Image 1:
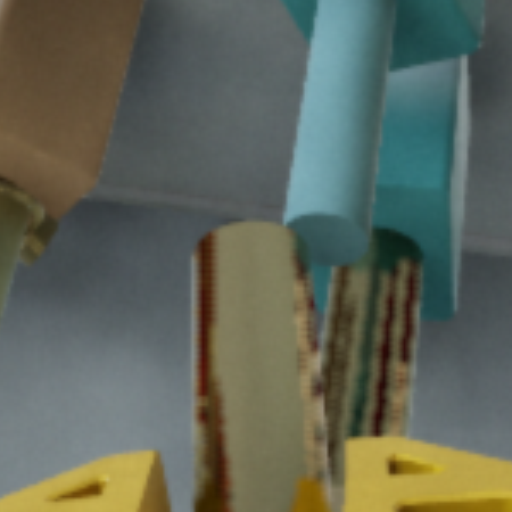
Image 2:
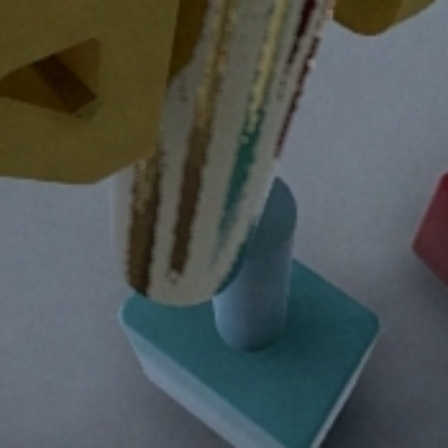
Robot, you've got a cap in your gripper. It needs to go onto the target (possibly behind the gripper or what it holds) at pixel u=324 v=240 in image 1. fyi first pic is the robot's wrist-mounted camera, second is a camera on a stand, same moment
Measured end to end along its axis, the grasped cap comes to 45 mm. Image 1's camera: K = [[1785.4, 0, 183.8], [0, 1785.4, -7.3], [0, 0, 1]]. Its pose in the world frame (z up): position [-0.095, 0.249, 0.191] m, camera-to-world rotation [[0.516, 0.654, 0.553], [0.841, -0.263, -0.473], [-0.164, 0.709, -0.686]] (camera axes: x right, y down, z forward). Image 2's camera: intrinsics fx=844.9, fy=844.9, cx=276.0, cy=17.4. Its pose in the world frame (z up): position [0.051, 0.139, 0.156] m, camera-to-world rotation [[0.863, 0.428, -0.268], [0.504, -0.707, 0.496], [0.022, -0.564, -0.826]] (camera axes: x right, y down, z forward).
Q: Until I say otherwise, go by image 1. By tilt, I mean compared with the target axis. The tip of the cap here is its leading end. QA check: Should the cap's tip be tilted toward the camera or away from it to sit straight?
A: The tip should be tilted 1.6° toward the camera.

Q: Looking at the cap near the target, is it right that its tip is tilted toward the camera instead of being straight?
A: No

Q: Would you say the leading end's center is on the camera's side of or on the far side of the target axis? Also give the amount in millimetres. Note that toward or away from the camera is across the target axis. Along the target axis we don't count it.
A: 0.9 mm to the far side

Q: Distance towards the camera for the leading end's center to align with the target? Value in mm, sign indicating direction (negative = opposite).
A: 0.9

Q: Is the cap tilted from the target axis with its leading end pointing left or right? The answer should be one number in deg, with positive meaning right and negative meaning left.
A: -10.0

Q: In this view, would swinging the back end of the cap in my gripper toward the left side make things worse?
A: No

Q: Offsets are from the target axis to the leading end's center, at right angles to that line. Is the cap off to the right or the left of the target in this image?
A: The left

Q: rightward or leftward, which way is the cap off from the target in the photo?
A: leftward

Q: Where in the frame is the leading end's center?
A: (251, 257)

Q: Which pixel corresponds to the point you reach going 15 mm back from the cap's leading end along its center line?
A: (256, 379)

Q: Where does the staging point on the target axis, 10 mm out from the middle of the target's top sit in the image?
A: (313, 318)

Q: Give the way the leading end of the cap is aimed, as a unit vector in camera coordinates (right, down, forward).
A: [-0.01, -0.71, 0.71]

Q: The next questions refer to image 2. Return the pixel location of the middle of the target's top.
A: (249, 211)

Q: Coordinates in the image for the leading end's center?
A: (180, 239)

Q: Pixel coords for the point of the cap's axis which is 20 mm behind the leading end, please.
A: (202, 120)

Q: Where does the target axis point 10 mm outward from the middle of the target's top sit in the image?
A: (248, 169)

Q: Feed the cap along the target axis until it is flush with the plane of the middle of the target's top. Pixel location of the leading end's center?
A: (182, 250)

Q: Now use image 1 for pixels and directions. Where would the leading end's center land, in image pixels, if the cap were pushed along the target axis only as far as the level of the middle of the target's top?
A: (255, 233)

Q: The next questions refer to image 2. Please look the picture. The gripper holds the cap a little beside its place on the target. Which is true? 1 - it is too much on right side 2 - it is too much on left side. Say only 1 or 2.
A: 2

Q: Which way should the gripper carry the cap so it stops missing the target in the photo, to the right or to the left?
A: It should carry it to the right.
